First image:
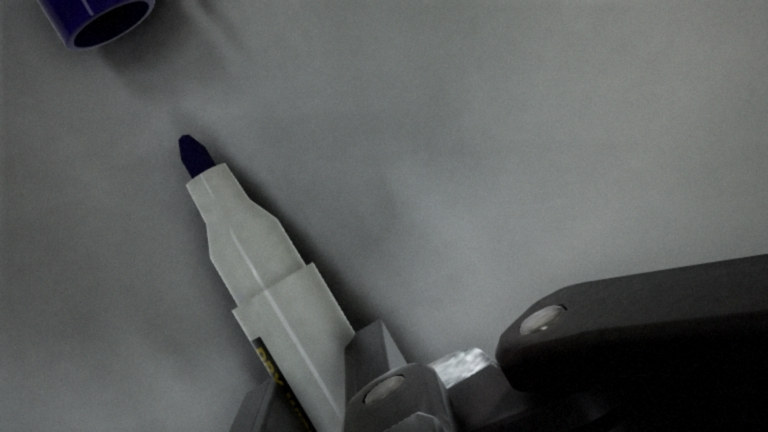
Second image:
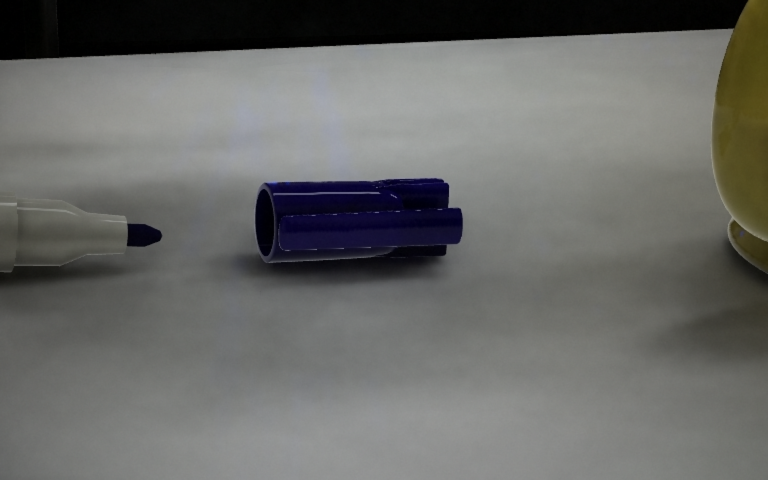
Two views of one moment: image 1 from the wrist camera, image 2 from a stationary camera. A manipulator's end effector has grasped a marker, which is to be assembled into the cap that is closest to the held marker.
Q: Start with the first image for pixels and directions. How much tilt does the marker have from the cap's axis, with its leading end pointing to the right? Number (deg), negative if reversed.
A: +1
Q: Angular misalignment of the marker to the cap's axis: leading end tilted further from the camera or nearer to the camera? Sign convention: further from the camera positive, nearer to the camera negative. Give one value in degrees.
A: +3
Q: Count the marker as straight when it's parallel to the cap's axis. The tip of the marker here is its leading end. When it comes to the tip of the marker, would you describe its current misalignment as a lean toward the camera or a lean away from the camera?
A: Away
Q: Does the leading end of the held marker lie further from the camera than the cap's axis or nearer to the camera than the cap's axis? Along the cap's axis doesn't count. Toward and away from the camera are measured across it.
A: Further
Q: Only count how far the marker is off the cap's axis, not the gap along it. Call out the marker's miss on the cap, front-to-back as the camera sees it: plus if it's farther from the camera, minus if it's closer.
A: +2.1 mm
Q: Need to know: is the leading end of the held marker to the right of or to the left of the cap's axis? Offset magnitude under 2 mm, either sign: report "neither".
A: neither
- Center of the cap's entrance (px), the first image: [111, 24]
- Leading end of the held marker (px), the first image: [182, 135]
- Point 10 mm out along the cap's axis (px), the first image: [145, 78]
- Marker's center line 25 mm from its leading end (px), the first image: [261, 267]
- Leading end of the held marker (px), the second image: [162, 235]
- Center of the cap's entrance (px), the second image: [264, 222]
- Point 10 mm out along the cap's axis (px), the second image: [214, 224]
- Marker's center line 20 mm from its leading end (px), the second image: [57, 232]
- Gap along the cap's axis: 20.2 mm
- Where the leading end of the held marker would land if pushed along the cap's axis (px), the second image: [263, 232]
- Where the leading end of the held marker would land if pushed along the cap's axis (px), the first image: [114, 27]
